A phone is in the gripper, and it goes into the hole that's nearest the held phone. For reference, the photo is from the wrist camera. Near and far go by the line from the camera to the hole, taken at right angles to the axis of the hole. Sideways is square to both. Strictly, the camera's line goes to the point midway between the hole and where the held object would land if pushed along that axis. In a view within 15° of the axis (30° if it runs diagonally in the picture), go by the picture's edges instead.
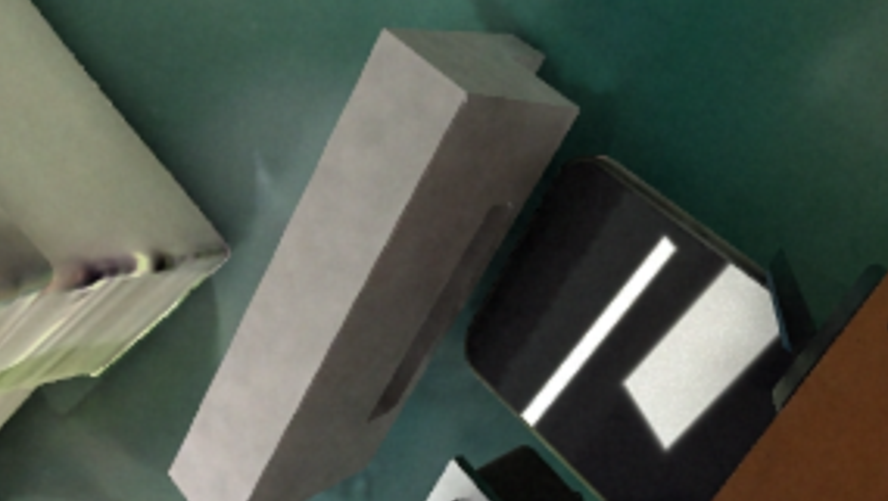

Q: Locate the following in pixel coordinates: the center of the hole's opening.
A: (438, 316)
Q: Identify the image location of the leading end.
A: (519, 250)
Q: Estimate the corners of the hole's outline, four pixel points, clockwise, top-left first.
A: (491, 205), (516, 202), (393, 410), (364, 423)
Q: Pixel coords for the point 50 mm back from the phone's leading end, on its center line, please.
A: (643, 357)
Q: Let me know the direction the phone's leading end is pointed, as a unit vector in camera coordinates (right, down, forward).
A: [-0.73, -0.56, 0.40]
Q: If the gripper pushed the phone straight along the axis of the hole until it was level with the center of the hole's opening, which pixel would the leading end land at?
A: (512, 244)
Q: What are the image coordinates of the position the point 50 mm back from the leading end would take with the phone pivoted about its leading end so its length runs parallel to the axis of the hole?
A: (644, 359)
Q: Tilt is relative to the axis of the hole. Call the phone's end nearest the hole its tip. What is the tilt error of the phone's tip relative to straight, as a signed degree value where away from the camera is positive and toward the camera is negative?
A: +3°
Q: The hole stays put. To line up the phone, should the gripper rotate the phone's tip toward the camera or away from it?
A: Rotate the tip 3° toward the camera.
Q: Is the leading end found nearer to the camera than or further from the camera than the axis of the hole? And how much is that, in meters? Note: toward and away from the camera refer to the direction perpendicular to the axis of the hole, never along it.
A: Can't tell exactly from this view: somewhere between 0.0010 m nearer and 0.0090 m further. A closer look or another angle would help.
